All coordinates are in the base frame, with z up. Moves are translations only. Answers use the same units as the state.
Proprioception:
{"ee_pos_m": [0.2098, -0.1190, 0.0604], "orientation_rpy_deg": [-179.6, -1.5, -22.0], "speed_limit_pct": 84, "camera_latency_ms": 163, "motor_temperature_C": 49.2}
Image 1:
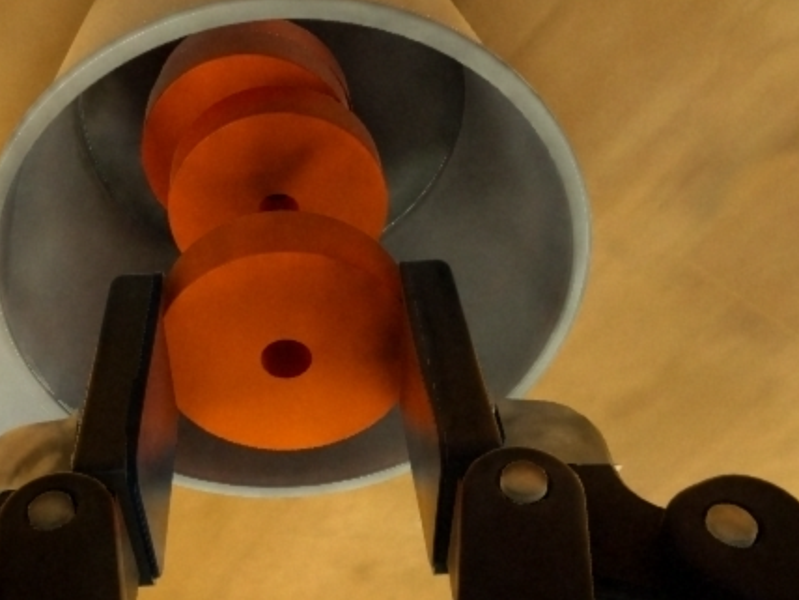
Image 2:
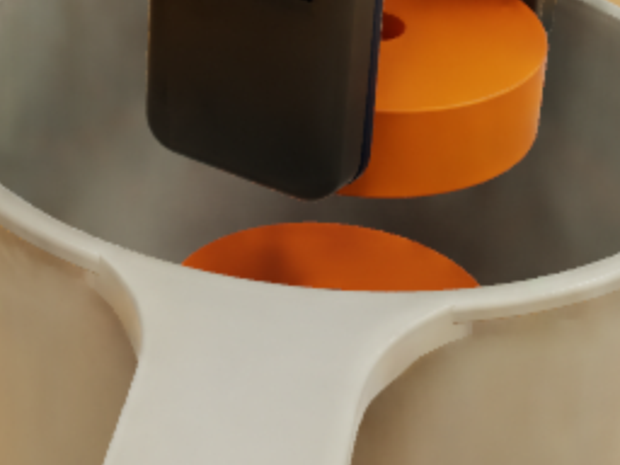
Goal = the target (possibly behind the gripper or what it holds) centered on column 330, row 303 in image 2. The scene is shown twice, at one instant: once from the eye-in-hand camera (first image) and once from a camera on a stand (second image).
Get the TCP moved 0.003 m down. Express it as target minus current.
[0.0000, 0.0000, -0.0030]
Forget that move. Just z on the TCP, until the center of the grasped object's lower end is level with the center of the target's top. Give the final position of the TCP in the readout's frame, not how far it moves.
[0.2098, -0.1190, 0.0358]
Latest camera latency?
163 ms
